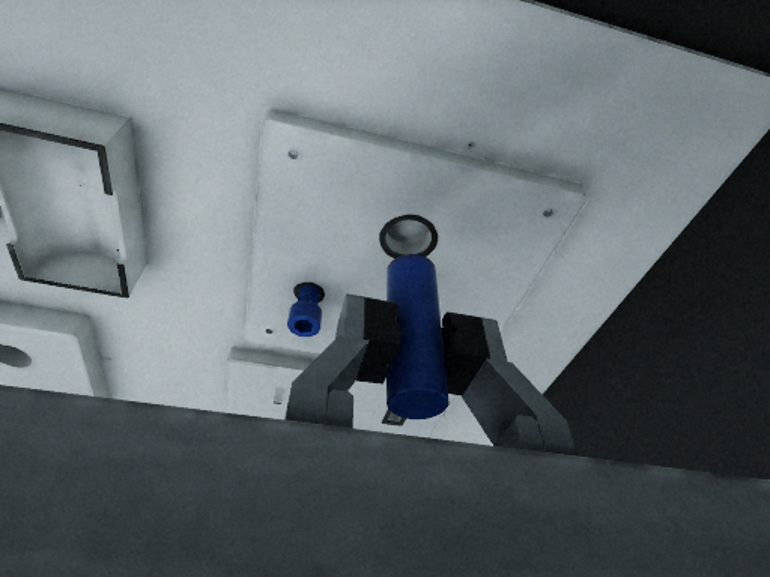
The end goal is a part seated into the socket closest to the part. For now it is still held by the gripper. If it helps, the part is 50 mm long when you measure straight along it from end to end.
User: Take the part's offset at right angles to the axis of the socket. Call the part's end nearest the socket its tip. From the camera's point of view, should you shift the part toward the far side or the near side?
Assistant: The far side

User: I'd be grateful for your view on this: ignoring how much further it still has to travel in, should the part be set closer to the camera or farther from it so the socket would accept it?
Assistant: farther

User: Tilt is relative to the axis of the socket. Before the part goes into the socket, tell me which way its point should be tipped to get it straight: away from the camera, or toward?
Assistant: Away
